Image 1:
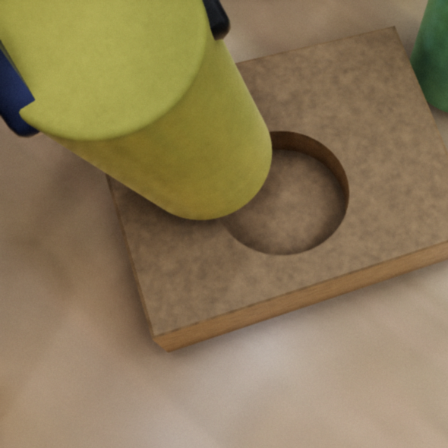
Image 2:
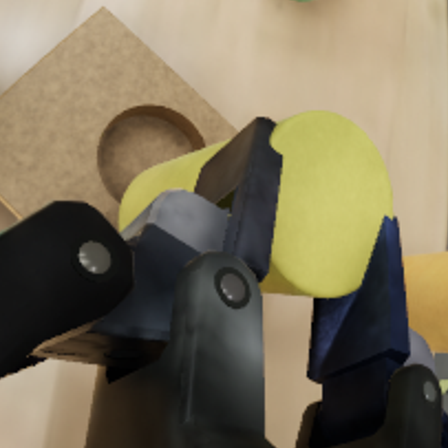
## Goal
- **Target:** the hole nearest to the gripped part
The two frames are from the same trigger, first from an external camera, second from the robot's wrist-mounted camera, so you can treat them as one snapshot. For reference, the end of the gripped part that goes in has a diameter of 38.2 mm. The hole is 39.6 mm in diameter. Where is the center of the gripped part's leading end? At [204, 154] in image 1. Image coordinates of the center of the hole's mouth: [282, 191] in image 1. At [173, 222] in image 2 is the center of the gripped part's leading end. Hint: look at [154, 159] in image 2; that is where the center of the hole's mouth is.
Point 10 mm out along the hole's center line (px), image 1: [282, 178]
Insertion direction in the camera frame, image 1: [-0.15, 0.30, 0.94]
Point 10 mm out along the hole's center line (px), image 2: [160, 152]
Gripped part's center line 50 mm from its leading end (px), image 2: [265, 213]
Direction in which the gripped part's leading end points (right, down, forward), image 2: [-0.48, 0.19, 0.85]
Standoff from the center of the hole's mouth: 8 mm
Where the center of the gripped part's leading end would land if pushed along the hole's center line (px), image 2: [167, 224]
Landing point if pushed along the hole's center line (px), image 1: [208, 166]
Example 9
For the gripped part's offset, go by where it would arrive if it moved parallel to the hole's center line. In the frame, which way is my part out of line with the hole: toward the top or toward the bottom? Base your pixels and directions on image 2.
bottom
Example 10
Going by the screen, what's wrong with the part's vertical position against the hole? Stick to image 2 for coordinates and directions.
It's low
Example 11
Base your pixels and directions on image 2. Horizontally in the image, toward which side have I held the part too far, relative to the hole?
The right.
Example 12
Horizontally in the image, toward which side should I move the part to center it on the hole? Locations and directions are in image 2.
The left.
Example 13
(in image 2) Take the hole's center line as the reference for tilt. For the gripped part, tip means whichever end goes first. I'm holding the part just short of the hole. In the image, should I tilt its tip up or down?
Down
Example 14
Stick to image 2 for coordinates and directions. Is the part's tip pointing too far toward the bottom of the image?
No
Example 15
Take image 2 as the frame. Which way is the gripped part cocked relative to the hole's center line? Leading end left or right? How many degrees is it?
Left, 11°
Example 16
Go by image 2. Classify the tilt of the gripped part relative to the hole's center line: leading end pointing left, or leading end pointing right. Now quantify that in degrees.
Left, 11°
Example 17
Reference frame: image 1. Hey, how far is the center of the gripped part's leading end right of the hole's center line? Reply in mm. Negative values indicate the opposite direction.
-20
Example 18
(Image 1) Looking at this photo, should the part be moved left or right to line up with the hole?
It should be moved right.
